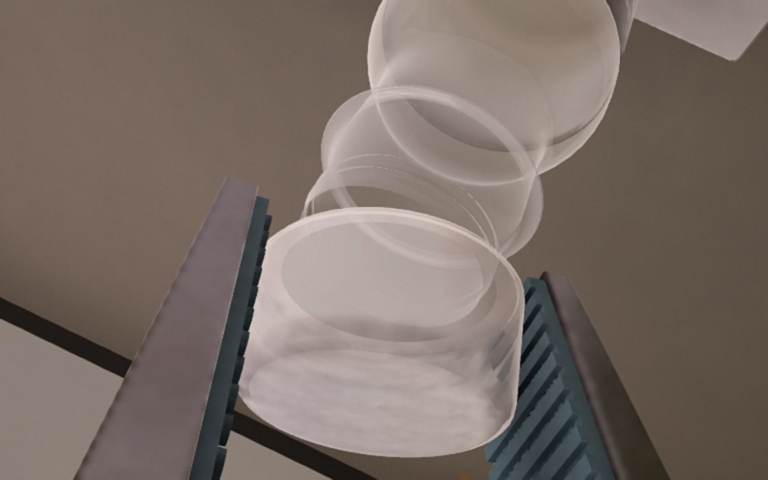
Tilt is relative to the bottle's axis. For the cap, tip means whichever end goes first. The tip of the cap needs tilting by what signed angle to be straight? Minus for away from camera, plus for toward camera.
-1.7°

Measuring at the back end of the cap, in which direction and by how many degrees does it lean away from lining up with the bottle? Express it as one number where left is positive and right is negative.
-15.4°

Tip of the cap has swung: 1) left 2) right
1

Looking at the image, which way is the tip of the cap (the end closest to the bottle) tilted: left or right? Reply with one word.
left

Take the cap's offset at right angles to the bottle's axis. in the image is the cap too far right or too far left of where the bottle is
too far right

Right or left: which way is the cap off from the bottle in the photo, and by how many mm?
Right, 1.9 mm
